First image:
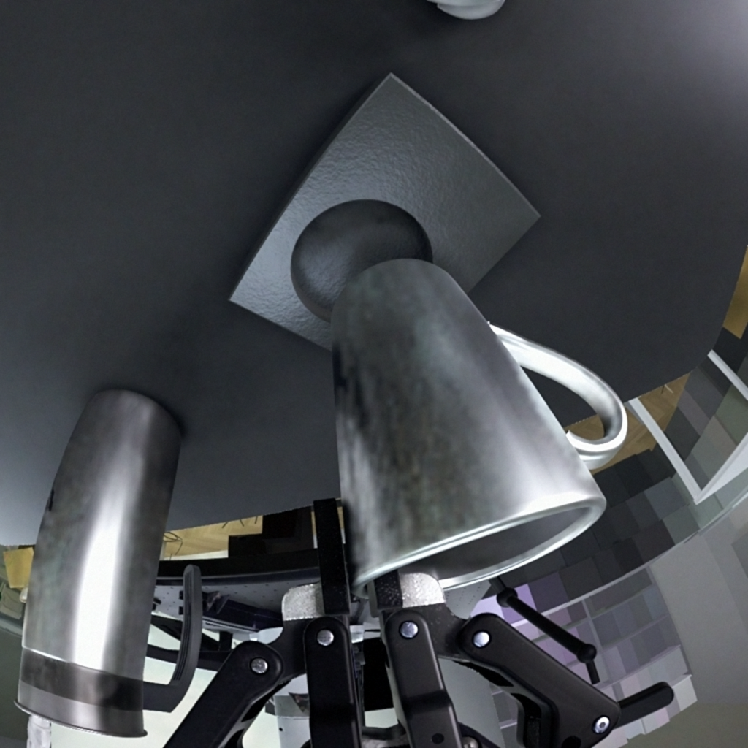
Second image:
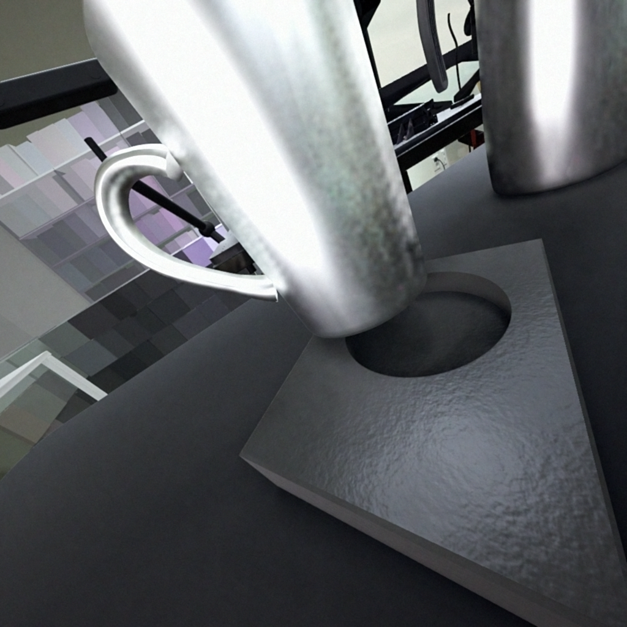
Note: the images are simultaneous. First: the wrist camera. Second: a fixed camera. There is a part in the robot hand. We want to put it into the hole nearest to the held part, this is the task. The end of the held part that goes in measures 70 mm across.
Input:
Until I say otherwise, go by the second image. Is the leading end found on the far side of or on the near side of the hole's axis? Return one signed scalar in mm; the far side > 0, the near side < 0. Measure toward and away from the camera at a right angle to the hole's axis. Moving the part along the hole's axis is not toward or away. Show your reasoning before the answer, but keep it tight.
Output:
The second image: leading end at (362, 297), hole at (415, 315)
The first image: leading end at (397, 315), hole at (363, 268)
Let g be the gap along the axis, d the offset away from the second image's camera, and s the offset to the right in the second image
s ≈ -20.2 mm
In the second image it looks 17.7 mm out along the axis: 0.78 g + 0.62 d + 0.06 s = 17.7
In the first image it looks 27.9 mm out along the axis: 0.44 g + 0.81 d - 0.39 s = 27.9
Solving: g = 8.1 mm, d = 20.3 mm
=> 20.3
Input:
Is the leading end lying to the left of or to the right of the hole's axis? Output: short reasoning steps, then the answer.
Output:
Leading end at (362, 297), hole at (415, 315)
Gap along the axis ≈ 8.2 mm
Pushed straight in, it lands at (367, 308)
Its miss has a component of 40.8 px left
Scale that way ≈ 2.02 px/mm
Offset = 40.8 / 2.02 = 20.2 mm
=> left
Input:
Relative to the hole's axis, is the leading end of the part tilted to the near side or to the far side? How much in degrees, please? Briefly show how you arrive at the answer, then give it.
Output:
If it were straight, the part would be seen about 60° from end-on
It's seen about 64° from end-on
Its tail end leans 64 - 60 = 4° to the far side, so its leading end points to the near side
=> 4° to the near side
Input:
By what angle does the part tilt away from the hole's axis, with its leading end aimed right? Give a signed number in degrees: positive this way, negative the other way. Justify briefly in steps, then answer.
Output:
Leading end at (362, 297)
50 mm back along its center line: (317, 210)
If it were straight, that would be at (321, 209)
The difference has a component of 4.8 px left
At about 2.23 px/mm, that's 4.8 / 2.23 = 2.2 mm
Its tail end leans asin(2.2 / 50) = 3° that way, so its leading end points right
=> 3
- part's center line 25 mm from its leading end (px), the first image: (409, 348)
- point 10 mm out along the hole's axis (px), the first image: (366, 277)
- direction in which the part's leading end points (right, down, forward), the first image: [-0.18, -0.72, 0.67]
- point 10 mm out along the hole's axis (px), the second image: (409, 299)
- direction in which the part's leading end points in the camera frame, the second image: [0.49, 0.78, 0.40]
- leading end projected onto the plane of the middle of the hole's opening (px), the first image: (393, 307)
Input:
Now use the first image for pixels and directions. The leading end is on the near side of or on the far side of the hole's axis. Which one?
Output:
far side
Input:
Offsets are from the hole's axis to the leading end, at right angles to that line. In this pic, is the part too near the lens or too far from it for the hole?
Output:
Too far
